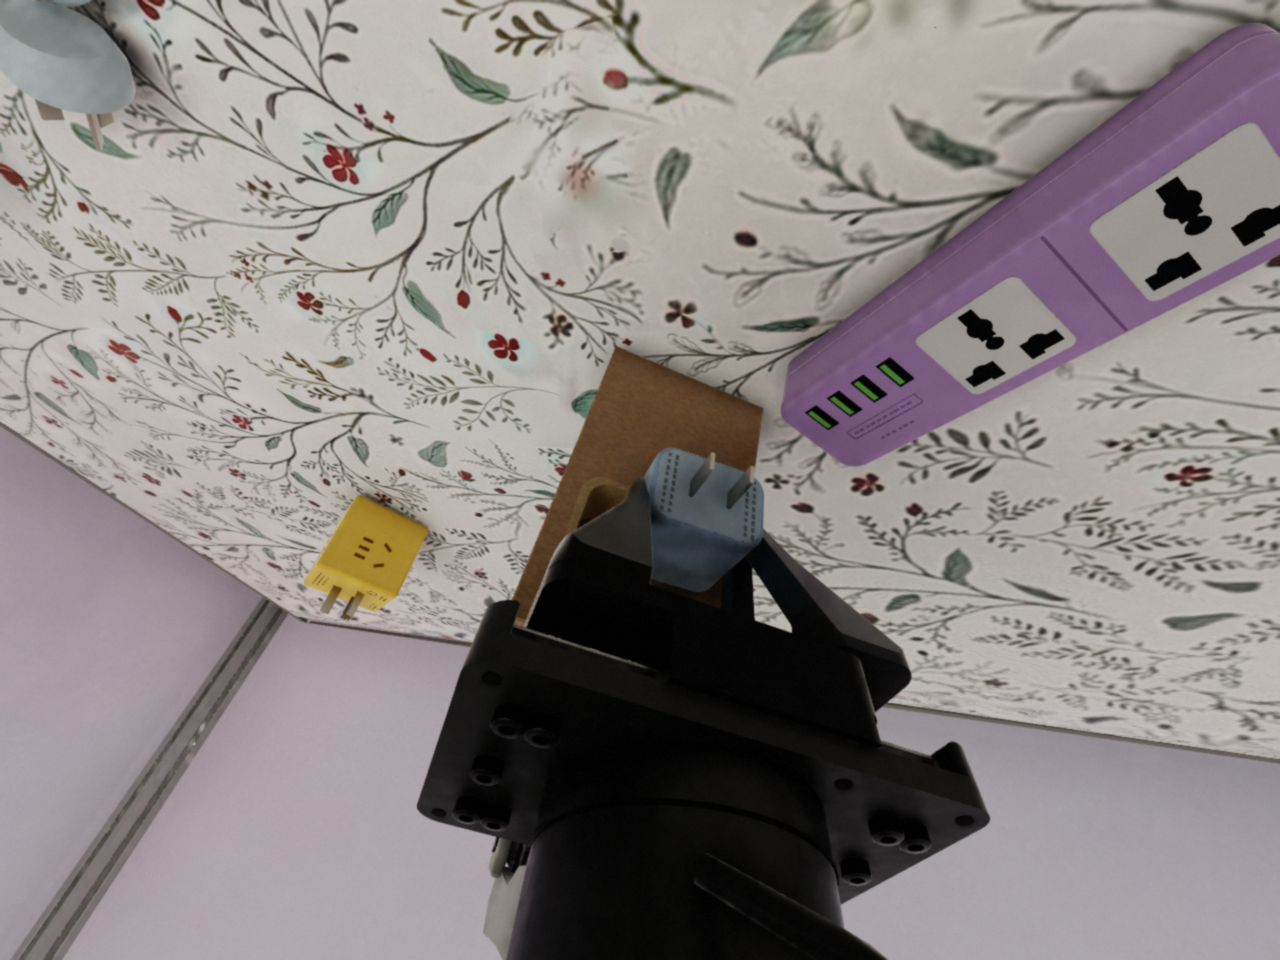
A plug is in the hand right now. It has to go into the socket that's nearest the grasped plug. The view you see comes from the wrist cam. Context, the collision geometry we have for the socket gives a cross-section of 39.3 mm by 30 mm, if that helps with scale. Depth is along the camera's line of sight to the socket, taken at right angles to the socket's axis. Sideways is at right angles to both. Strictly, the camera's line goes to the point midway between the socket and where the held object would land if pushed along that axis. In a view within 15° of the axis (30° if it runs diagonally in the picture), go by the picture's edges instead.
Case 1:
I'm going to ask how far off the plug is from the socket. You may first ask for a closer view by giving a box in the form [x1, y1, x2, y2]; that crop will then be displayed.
[490, 360, 810, 680]
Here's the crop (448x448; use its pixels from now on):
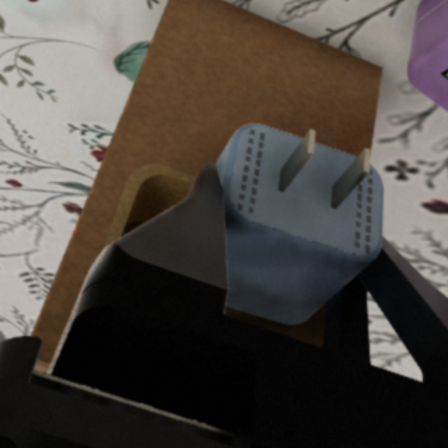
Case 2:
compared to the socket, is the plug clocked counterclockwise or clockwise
counterclockwise
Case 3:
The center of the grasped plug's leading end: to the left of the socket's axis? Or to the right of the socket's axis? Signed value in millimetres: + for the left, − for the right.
-14.1
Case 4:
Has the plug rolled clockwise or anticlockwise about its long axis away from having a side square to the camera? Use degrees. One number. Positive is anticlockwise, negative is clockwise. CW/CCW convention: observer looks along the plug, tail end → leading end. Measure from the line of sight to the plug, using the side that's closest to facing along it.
+26.7
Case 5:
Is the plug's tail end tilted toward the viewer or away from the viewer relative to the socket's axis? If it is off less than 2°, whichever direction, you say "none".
none
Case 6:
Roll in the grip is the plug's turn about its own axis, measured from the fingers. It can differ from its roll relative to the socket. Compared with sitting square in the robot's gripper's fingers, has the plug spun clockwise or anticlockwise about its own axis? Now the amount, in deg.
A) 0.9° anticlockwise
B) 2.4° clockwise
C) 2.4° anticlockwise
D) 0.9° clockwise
C
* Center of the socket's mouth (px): (200, 237)
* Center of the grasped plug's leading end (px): (247, 263)
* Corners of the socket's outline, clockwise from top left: (146, 166), (278, 217), (257, 312), (113, 258)
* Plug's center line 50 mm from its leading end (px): (329, 162)
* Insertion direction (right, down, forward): [-0.30, 0.53, 0.80]
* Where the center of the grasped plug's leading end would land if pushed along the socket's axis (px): (246, 264)
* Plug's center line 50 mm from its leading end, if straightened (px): (327, 162)
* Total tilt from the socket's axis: 0.7°
